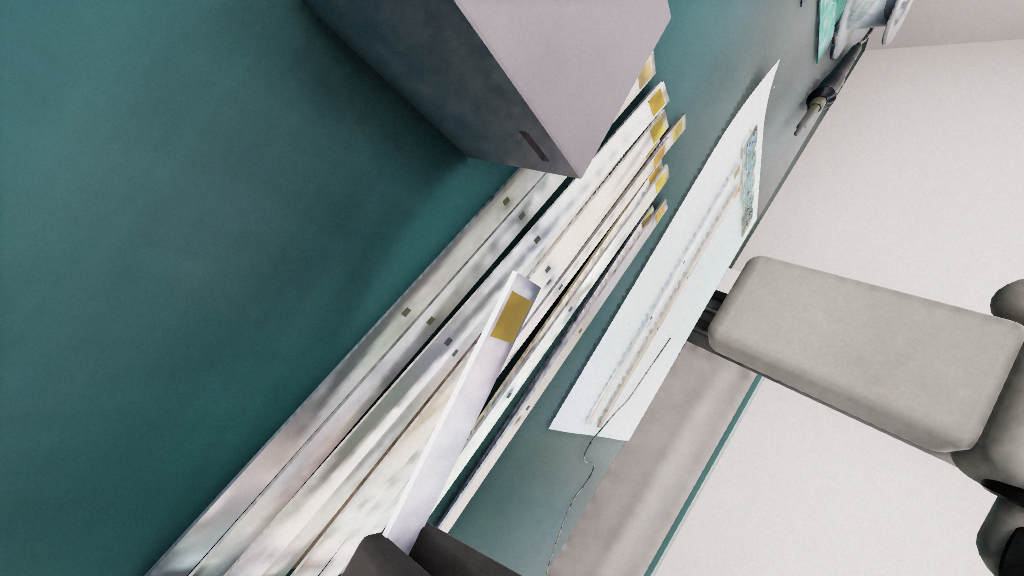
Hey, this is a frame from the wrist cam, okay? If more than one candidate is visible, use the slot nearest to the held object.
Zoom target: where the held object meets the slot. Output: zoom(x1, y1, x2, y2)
zoom(330, 80, 740, 490)
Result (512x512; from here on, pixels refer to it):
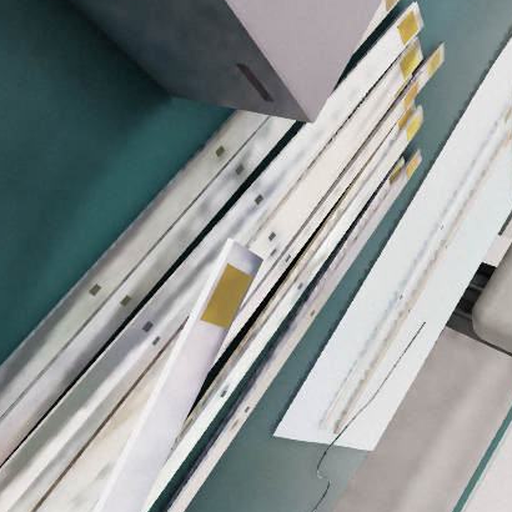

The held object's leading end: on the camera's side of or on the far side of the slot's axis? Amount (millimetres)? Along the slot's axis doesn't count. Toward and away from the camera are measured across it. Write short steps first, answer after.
Leading end at (247, 249), slot at (256, 83)
Gap along the axis ≈ 25.4 mm
Pushed straight in, it lands at (324, 109)
Its miss has a component of 12.3 px towards the camera
Scale that way ≈ 2.58 px/mm
Offset = 12.3 / 2.58 = 4.8 mm
=> 4.8 mm to the camera's side

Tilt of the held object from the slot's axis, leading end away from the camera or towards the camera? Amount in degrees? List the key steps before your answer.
Leading end at (247, 249)
30 mm back along its center line: (162, 421)
If it were straight, that would be at (155, 413)
The difference has a component of 3.5 px towards the camera
At about 2.69 px/mm, that's 3.5 / 2.69 = 1.3 mm
Its tail end leans asin(1.3 / 30) = 2° that way, so its leading end points away from the camera
=> 2° away

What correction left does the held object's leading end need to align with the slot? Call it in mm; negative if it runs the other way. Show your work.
Leading end at (247, 249), slot at (256, 83)
Gap along the axis ≈ 25.4 mm
Pushed straight in, it lands at (324, 109)
Its miss has a component of 72.1 px right
Scale that way ≈ 6.09 px/mm
Offset = 72.1 / 6.09 = 11.8 mm
=> 11.8

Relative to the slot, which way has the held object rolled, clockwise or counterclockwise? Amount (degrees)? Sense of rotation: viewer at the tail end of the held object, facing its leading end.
0°

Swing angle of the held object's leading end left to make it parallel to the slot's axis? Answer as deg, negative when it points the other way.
-3

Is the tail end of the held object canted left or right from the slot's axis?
right
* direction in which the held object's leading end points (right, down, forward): [0.44, -0.90, 0.04]
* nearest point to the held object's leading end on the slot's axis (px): (183, 215)
